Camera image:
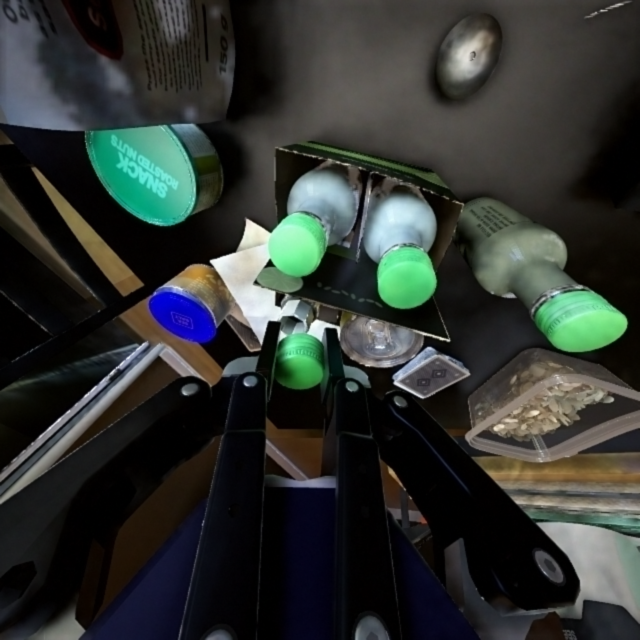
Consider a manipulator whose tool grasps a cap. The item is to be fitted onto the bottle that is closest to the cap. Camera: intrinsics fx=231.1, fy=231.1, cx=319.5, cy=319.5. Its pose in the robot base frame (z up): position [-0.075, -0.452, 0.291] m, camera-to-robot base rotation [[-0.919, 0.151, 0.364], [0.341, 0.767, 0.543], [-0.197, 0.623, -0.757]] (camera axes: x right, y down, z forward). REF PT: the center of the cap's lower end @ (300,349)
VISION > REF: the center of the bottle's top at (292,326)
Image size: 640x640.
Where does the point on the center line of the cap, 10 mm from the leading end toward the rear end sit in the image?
(299,363)
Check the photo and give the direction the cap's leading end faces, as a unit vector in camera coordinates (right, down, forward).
[-0.03, -0.60, 0.80]
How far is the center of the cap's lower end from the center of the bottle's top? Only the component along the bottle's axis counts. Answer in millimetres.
16.7 mm
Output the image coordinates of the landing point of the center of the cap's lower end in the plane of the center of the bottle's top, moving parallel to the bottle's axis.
(307,329)
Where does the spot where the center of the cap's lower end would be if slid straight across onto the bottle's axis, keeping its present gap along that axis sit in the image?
(283,346)
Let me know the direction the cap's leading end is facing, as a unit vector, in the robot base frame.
[0.23, -0.04, -0.97]
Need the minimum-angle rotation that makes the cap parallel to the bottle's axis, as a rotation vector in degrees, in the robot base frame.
[2, 13, 0]
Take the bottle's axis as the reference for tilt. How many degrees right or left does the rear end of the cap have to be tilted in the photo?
12° left.
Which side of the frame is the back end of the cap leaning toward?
Right
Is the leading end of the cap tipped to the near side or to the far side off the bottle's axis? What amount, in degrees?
Far side, 7 deg
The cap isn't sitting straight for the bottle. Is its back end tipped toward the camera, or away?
Toward
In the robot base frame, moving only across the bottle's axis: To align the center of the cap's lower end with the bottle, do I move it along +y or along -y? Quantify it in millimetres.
-y, 3.9 mm
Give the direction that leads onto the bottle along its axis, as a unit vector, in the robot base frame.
[0.00, 0.00, -1.00]
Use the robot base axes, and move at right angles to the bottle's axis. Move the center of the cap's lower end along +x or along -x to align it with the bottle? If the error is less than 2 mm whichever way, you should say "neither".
+x
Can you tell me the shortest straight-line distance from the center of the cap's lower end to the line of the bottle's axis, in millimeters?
9.7 mm
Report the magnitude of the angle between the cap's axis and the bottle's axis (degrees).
13 deg
